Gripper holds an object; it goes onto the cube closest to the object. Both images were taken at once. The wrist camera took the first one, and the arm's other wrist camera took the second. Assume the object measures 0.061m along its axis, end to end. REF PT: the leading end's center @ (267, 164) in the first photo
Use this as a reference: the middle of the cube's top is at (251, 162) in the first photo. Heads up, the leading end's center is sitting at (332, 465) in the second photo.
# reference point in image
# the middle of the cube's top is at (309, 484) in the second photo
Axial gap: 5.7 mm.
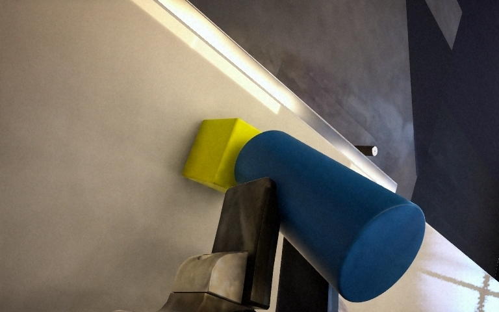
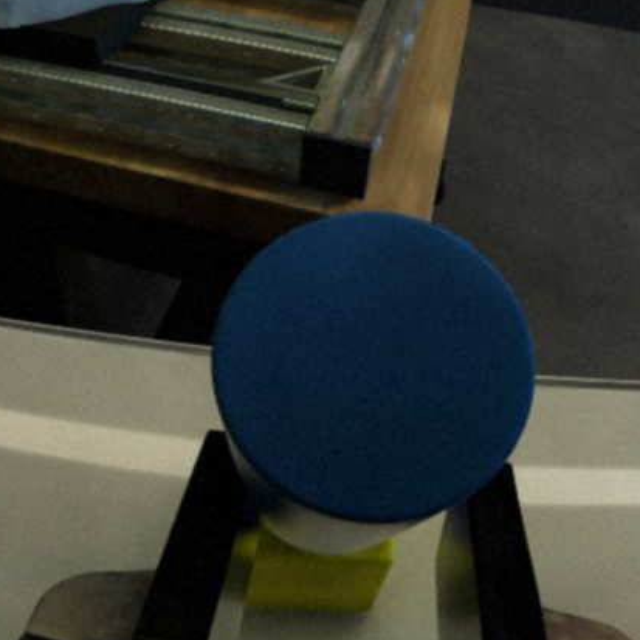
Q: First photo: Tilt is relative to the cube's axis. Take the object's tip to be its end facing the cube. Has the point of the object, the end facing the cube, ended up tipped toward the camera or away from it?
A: Away from it
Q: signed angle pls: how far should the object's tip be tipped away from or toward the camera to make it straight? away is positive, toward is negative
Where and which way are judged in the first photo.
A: -7°
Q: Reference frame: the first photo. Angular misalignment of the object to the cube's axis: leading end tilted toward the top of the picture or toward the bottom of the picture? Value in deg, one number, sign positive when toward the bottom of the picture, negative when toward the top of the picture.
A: -19
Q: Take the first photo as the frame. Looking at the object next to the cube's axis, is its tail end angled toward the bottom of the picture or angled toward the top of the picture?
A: down
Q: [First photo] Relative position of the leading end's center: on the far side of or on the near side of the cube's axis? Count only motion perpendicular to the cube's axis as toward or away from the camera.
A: far side
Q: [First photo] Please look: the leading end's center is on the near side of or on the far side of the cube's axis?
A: far side
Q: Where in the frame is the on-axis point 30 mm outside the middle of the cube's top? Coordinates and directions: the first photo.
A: (306, 168)
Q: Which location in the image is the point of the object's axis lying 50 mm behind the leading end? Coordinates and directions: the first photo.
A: (355, 234)
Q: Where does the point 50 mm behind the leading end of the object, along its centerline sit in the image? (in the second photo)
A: (370, 390)
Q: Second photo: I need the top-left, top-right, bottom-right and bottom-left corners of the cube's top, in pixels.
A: (231, 411), (386, 418), (396, 561), (220, 556)
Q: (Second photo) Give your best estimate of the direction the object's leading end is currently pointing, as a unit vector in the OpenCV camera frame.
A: [-0.10, 0.47, 0.88]
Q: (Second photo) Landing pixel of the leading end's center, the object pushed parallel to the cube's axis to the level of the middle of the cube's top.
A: (329, 481)
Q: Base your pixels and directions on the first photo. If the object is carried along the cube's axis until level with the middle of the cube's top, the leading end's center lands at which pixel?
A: (258, 163)
